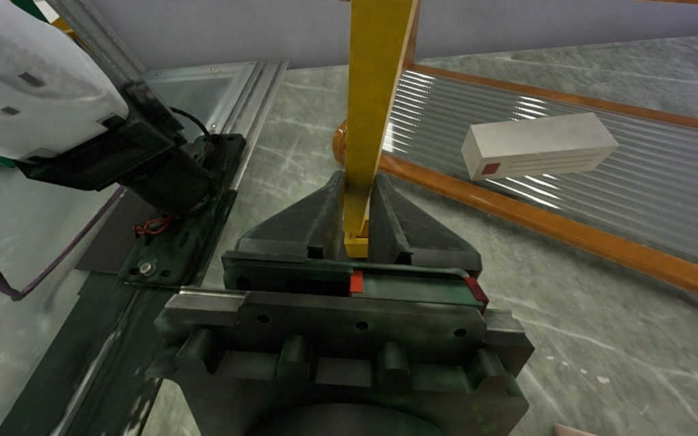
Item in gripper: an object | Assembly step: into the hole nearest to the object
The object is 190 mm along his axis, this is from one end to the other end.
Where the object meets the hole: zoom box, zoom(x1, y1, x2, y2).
zoom(320, 180, 420, 280)
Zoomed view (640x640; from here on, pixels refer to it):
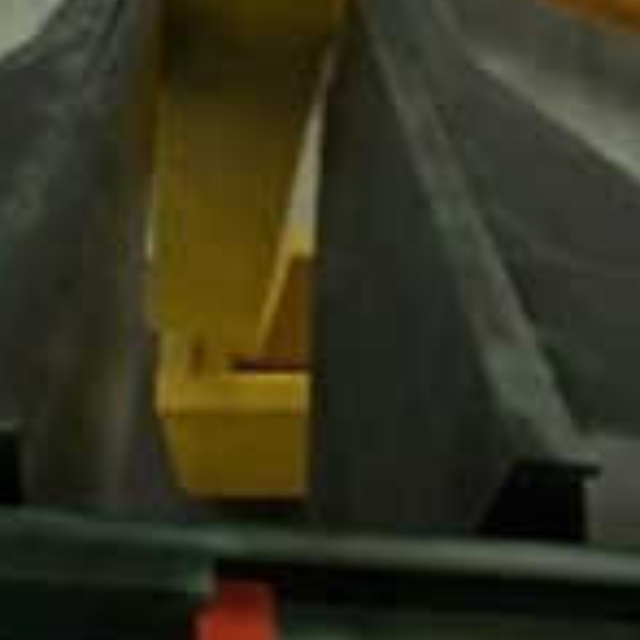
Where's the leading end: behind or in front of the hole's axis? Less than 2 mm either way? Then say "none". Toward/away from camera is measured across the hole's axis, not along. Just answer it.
none
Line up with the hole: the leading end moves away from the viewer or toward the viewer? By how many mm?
1.3 mm toward
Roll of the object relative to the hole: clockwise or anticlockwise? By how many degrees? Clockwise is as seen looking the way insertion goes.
15 degrees clockwise
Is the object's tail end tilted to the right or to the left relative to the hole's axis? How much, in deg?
8 degrees right
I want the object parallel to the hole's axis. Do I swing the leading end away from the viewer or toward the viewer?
Toward
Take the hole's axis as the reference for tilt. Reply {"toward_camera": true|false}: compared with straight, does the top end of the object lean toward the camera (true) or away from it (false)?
{"toward_camera": true}
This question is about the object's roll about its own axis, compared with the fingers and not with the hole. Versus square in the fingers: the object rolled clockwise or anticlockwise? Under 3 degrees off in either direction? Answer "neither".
Clockwise
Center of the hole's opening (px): (263, 315)
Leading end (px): (218, 300)
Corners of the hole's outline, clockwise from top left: (201, 258), (331, 257), (329, 376), (194, 375)
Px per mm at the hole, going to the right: 7.8
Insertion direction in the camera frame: [0.12, 0.50, 0.86]
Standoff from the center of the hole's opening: 3.7 mm
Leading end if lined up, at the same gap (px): (261, 301)
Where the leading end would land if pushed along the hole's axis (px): (221, 314)
